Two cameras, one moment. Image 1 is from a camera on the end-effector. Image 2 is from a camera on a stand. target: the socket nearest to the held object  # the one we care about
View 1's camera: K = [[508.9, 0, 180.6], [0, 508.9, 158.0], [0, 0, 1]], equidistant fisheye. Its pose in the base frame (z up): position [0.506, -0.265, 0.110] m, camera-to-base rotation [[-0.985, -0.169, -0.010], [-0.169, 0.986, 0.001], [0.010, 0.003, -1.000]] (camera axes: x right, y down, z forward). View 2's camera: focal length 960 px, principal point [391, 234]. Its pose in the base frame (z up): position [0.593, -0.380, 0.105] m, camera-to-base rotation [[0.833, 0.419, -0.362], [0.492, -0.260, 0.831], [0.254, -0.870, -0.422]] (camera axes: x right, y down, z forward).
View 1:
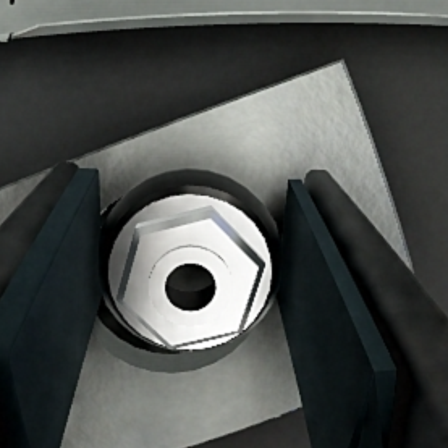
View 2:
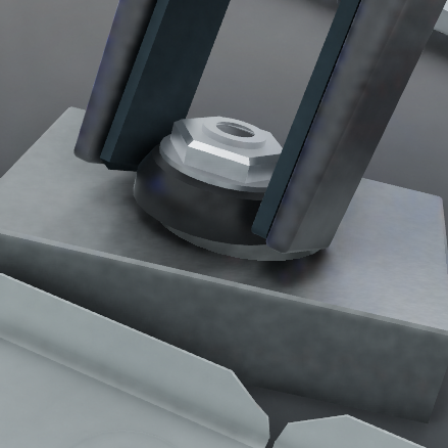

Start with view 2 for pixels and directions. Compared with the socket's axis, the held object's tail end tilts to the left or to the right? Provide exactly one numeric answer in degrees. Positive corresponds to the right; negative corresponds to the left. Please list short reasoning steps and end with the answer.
Leading end at [216, 206]
10 mm back along its center line: [228, 155]
If it were straight, that would be at [226, 156]
The difference has a component of 2.4 px to the right
At about 5.74 px/mm, that's 2.4 / 5.74 = 0.4 mm
Its tail end leans asin(0.4 / 10) = 2° that way, so its leading end points to the left
So: 2

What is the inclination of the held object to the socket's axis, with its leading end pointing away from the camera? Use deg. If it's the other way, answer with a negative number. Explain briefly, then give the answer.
Leading end at [216, 206]
10 mm back along its center line: [228, 155]
If it were straight, that would be at [226, 156]
The difference has a component of 1.2 px further from the camera
At about 2.2 px/mm, that's 1.2 / 2.2 = 0.5 mm
Its tail end leans asin(0.5 / 10) = 3° that way, so its leading end points nearer to the camera
So: -3

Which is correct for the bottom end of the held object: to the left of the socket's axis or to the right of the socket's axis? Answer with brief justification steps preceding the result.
Leading end at [216, 206], socket at [242, 214]
Gap along the axis ≈ 2.0 mm
Pushed straight in, it lands at [214, 216]
Its miss has a component of 27.0 px to the left
Scale that way ≈ 5.52 px/mm
Offset = 27.0 / 5.52 = 4.9 mm
So: Left

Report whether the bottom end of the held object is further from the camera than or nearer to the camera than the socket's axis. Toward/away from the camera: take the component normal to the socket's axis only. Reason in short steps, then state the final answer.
View 2: leading end at [216, 206], socket at [242, 214]
View 1: leading end at [189, 258], socket at [169, 283]
Let g be the gap along the axis, d the offset away from view 2's camera, and s the offset to the right in view 2
s ≈ -4.9 mm
In view 2 it looks 0.5 mm out along the axis: 0.9 g + 0.44 d + 0.01 s = 0.5
In view 1 it looks -4.2 mm out along the axis: 0.25 g + 0.86 d + 0.45 s = -4.2
Solving: g = 2.0 mm, d = -2.9 mm
So: Nearer
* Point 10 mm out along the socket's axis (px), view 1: [169, 299]
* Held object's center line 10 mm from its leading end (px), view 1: [190, 276]
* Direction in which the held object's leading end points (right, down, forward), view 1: [0.00, -0.07, 1.00]
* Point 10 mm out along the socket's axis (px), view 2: [252, 166]
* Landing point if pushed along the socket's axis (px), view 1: [189, 256]
